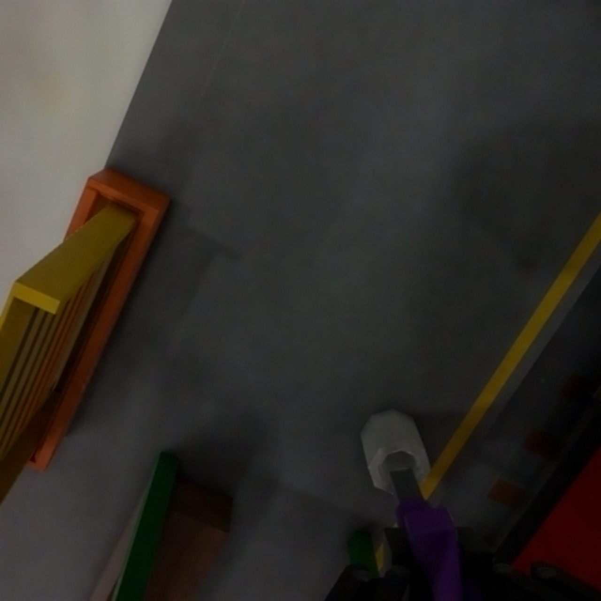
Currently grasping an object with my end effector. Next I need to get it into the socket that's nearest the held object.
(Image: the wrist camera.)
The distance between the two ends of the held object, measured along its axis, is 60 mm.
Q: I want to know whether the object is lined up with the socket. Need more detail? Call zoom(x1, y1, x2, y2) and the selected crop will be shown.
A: zoom(320, 420, 470, 570)
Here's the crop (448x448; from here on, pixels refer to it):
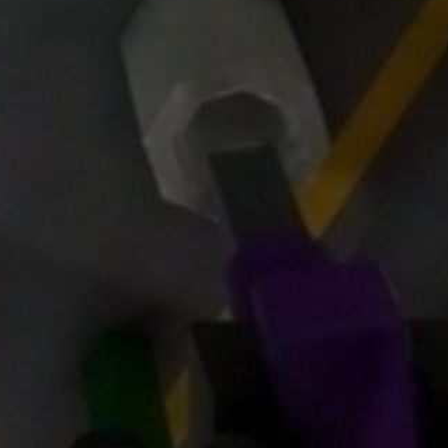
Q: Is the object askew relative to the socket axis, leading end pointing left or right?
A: Left
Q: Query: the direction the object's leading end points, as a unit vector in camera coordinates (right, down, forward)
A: [-0.03, -0.23, 0.97]
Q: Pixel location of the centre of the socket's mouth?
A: (238, 144)
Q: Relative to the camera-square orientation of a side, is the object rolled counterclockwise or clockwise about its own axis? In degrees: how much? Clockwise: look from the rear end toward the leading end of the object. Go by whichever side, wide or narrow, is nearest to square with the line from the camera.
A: Clockwise, 11 degrees
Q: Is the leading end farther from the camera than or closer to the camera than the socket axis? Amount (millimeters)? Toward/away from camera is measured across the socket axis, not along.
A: Closer, 5 mm
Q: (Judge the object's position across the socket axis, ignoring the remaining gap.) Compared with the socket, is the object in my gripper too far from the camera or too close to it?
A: It's too close to the camera.
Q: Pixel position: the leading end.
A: (239, 166)
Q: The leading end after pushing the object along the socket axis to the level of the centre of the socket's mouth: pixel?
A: (224, 115)
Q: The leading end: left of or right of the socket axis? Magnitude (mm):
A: Left, 1 mm
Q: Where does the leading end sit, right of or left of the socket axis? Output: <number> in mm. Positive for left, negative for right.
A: +1
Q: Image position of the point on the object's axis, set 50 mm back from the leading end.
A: (336, 433)
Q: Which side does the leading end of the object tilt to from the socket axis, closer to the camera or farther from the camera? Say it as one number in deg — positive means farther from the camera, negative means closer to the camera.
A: +6
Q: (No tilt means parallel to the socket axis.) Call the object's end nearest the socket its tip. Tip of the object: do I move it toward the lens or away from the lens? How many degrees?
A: Toward the lens, 6°
